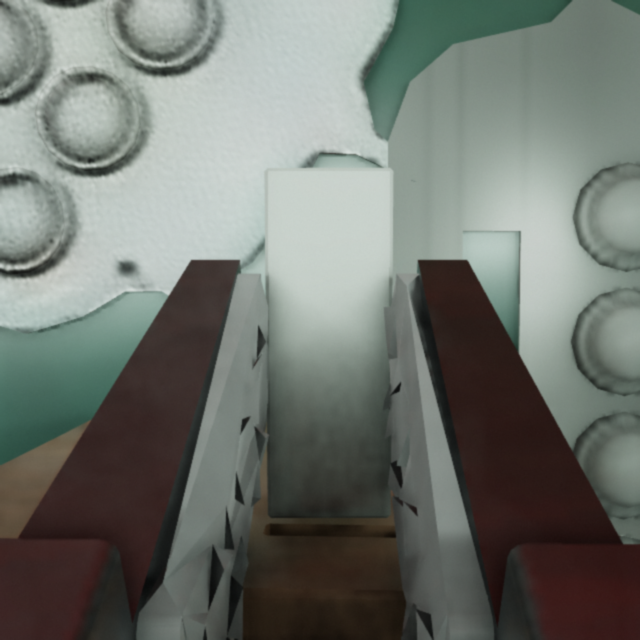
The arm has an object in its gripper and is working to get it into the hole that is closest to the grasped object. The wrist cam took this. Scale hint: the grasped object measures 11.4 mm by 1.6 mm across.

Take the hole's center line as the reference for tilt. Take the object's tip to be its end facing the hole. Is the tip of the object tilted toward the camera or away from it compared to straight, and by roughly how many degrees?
Away from the camera, 5°

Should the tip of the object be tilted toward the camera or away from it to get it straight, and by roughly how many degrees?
Toward the camera, 5°

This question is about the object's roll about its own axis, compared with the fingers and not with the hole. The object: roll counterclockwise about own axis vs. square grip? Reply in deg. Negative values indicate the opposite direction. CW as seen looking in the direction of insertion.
1

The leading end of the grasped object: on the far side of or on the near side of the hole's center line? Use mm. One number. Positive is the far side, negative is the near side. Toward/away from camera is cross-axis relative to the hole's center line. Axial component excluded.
0.2

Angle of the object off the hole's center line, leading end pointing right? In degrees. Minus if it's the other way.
1
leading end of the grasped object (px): (329, 515)
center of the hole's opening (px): (336, 530)
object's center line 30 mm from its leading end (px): (328, 191)
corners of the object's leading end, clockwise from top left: (268, 512), (389, 512), (390, 518), (267, 518)
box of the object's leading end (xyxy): [267, 512, 390, 518]
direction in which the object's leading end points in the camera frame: [0.00, 0.99, 0.11]
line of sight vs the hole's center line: 73°
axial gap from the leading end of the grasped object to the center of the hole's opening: 1.3 mm
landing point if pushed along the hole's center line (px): (328, 529)
